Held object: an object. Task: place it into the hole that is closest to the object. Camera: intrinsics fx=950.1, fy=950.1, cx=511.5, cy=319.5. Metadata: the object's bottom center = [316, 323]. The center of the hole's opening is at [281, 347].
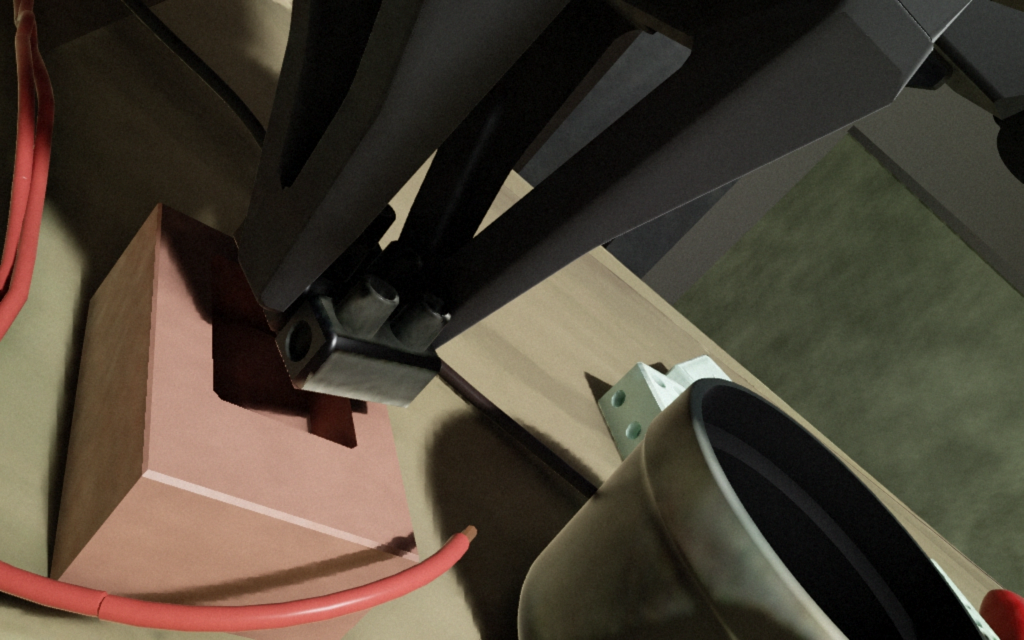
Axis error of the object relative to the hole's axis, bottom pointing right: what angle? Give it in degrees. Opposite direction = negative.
0

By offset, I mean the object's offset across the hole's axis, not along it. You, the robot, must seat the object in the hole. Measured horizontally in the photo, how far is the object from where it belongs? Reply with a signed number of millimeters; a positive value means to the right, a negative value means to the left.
+2 mm

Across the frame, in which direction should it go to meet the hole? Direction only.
left

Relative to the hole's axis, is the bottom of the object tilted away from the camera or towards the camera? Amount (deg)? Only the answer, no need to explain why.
Away, 1°

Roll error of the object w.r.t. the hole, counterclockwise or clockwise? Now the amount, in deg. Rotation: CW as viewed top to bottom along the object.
Counterclockwise, 16°

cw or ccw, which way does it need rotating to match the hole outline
cw

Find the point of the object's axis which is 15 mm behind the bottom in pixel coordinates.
[375, 251]

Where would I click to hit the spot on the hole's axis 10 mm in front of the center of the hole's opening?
[319, 301]

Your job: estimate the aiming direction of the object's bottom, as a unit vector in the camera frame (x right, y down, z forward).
[-0.63, 0.68, 0.37]

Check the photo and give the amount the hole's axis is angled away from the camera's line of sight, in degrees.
59°

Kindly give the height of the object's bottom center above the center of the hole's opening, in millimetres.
7 mm

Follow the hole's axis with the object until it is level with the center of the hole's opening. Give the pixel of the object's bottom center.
[290, 355]

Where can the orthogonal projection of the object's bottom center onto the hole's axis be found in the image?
[307, 315]

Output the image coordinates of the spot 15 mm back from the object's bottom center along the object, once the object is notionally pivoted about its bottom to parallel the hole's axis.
[376, 251]
